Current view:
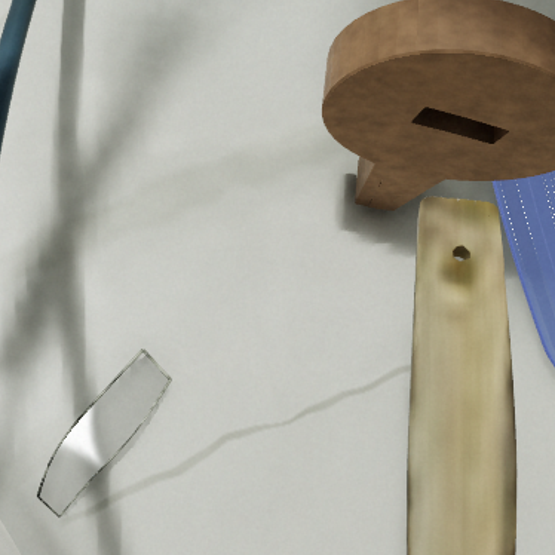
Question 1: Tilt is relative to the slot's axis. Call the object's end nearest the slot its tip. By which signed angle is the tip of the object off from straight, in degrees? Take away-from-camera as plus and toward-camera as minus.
+11°
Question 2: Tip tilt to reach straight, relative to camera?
11° toward the camera.
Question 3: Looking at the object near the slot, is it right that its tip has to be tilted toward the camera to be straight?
Yes
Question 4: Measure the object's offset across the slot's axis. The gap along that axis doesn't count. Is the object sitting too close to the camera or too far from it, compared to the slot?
Too close
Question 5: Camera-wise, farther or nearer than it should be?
Nearer
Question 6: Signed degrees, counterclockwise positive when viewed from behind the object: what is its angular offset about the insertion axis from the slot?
+17
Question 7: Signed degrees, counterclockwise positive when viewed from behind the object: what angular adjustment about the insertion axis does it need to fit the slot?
-17
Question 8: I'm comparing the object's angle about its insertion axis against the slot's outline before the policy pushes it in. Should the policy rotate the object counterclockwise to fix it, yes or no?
No.
